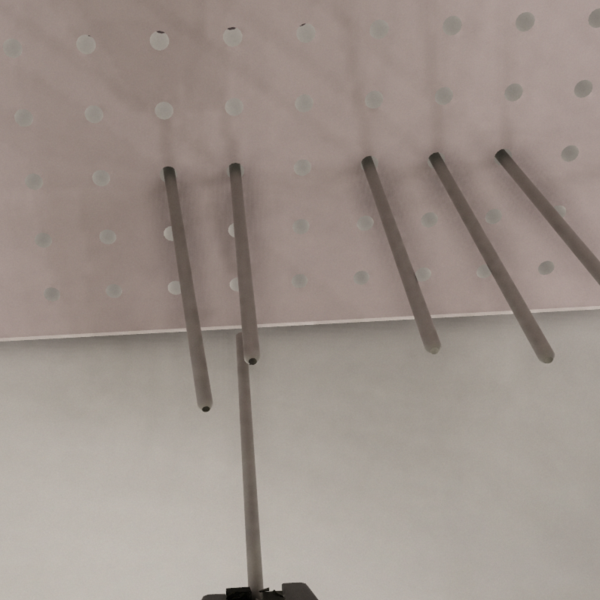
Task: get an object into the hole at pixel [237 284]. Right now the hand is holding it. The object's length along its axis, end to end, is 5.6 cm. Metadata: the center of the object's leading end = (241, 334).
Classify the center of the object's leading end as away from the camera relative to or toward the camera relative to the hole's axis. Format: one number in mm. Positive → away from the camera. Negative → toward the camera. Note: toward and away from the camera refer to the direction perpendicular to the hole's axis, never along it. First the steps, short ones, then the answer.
Leading end at (241, 334), hole at (237, 284)
Gap along the axis ≈ 8.7 mm
Pushed straight in, it lands at (238, 304)
Its miss has a component of 19.7 px away from the camera
Scale that way ≈ 5.27 px/mm
Offset = 19.7 / 5.27 = 3.7 mm
Answer: 3.7
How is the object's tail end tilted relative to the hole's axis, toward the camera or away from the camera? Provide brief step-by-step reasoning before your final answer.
Leading end at (241, 334)
30 mm back along its center line: (249, 480)
If it were straight, that would be at (251, 470)
The difference has a component of 9.2 px away from the camera
At about 5.86 px/mm, that's 9.2 / 5.86 = 1.6 mm
Its tail end leans asin(1.6 / 30) = 3° that way, so its leading end points toward the camera
Answer: Away
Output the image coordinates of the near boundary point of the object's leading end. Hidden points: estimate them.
(240, 330)
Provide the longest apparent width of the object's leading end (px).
11
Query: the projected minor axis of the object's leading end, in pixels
9
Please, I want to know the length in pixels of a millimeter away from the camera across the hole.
5.4
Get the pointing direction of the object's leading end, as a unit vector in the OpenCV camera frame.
[-0.03, -0.59, 0.81]
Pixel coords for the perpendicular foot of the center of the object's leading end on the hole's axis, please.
(240, 314)
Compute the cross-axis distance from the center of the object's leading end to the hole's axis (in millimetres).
3.7
